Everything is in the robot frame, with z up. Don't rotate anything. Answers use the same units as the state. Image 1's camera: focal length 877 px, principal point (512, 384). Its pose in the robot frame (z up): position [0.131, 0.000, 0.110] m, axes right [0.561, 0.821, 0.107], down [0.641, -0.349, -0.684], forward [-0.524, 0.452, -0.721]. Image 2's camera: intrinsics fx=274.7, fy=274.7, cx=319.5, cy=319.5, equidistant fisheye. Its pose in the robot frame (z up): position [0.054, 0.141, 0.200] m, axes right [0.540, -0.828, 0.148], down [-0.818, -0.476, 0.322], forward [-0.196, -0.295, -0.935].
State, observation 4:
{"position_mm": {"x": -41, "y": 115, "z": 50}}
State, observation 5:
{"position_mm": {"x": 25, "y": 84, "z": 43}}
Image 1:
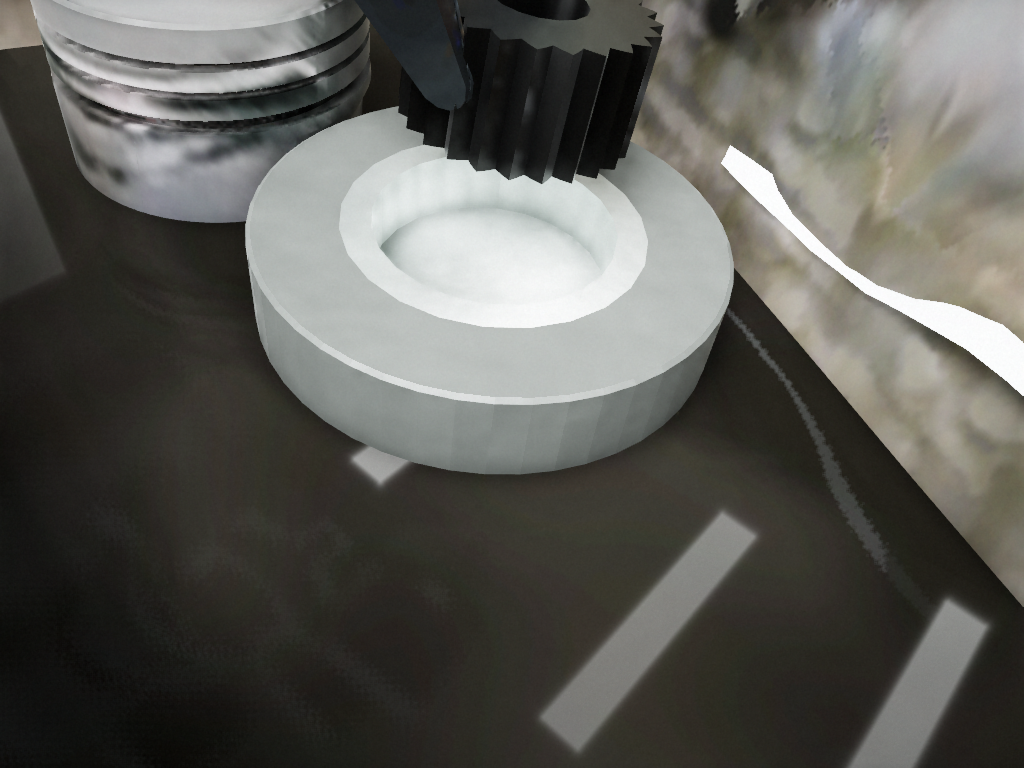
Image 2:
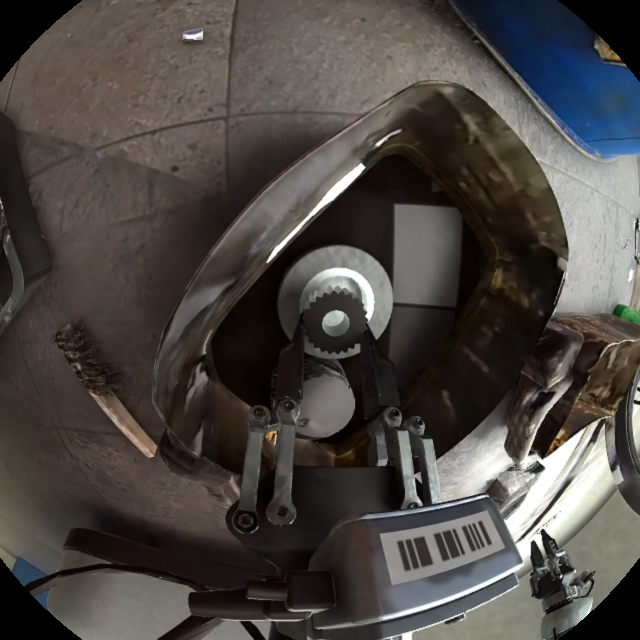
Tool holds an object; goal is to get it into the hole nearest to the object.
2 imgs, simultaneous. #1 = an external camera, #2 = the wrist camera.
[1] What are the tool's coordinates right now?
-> {"x": 25, "y": 84, "z": 43}
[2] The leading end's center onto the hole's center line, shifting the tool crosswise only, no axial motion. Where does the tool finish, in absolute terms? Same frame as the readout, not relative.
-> {"x": 30, "y": 79, "z": 43}
